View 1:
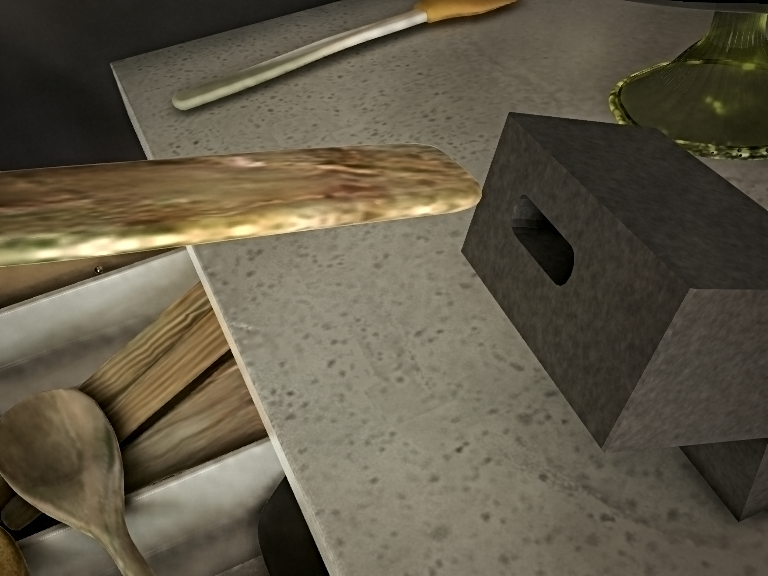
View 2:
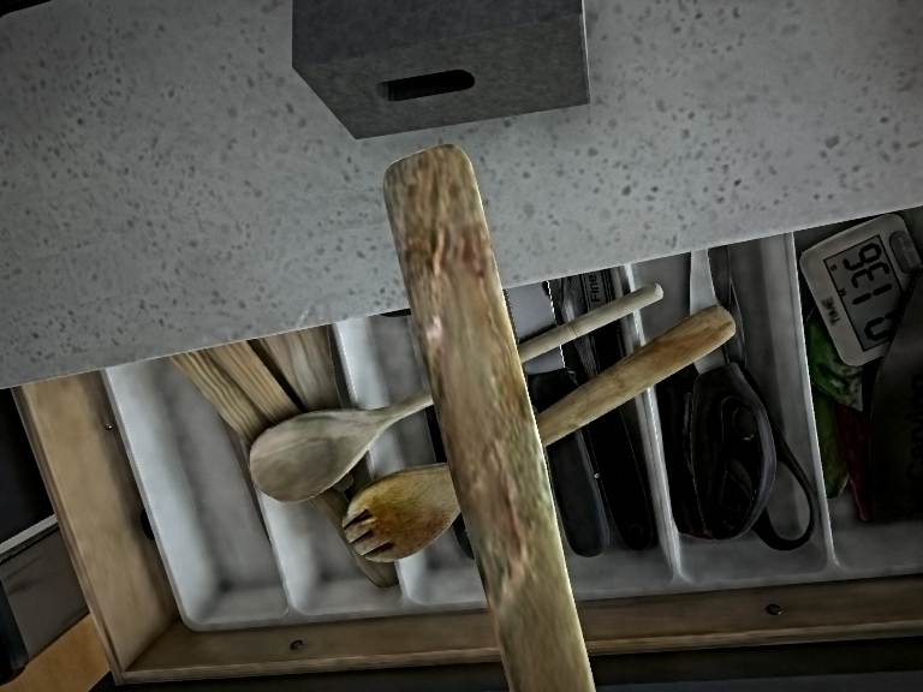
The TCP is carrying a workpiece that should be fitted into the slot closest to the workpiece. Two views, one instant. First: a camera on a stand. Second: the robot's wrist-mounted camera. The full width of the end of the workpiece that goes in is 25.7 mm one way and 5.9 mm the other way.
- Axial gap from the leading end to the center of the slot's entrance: 30.9 mm
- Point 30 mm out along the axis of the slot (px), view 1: x=436, y=235
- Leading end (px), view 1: x=461, y=173

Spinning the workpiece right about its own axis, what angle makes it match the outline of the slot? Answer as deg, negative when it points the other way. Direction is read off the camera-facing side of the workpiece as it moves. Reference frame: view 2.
-1
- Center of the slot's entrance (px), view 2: x=424, y=86
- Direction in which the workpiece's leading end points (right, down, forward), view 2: [-0.24, -0.96, 0.14]
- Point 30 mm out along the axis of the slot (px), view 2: x=426, y=178

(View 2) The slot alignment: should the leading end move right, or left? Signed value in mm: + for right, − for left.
1.7

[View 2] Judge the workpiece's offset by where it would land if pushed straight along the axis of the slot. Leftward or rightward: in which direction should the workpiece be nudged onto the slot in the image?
Rightward

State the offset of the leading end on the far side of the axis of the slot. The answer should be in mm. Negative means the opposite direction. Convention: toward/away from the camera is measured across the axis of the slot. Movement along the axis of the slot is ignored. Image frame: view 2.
-19.2

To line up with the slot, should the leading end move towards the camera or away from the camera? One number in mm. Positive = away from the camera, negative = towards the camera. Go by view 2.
19.2
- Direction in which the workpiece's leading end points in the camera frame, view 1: [0.85, -0.16, 0.50]
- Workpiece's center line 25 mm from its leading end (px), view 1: x=365, y=183
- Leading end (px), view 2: x=420, y=151
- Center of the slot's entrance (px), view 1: x=540, y=239
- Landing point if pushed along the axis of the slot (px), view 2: x=417, y=47
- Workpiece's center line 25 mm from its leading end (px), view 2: x=442, y=238

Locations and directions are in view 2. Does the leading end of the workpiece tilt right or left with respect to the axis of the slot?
Left

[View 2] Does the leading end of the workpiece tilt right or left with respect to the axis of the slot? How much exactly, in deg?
12 degrees left
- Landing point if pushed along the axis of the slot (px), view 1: x=575, y=181

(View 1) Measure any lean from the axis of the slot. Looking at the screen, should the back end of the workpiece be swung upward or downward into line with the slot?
upward

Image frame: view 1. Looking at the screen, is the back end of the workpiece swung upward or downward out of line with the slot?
downward
